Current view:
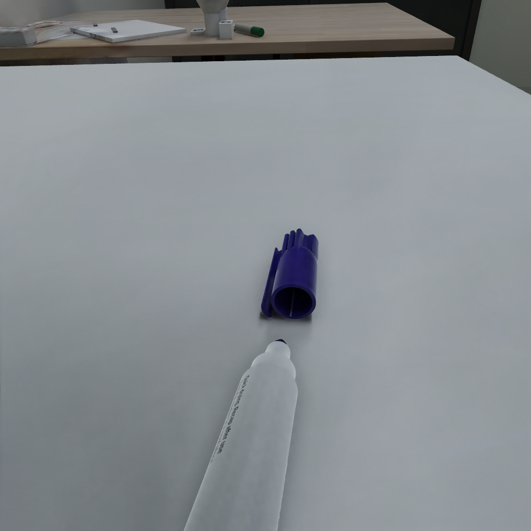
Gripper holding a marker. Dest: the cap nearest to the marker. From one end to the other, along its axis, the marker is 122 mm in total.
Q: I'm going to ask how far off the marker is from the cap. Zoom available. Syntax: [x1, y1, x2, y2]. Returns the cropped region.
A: [180, 210, 370, 400]
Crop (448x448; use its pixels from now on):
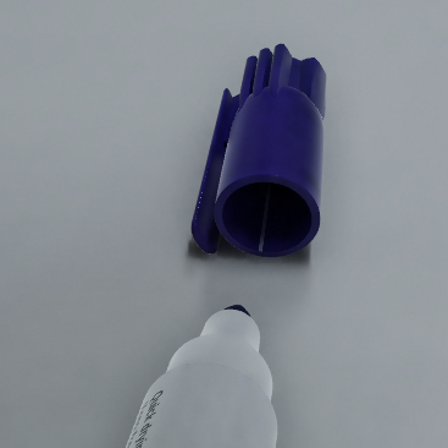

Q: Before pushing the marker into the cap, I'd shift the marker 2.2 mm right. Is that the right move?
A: Not yet. Swing the marker's back end 3° right and 18° away from the camera, pivoting on its leading end. Then make that move, and push it straight in.

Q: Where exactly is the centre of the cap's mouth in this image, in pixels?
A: (266, 217)

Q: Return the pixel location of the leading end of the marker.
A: (238, 309)

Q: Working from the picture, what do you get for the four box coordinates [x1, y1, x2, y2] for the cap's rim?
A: [222, 182, 311, 252]

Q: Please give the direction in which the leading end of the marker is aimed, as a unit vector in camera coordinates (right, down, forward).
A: [0.15, -0.28, 0.95]

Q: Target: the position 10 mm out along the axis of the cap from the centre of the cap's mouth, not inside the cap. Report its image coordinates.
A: (260, 263)

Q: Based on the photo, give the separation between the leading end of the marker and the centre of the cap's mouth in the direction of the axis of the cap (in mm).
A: 18.7 mm

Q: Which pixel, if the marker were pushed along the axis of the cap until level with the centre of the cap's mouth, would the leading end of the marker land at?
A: (251, 220)
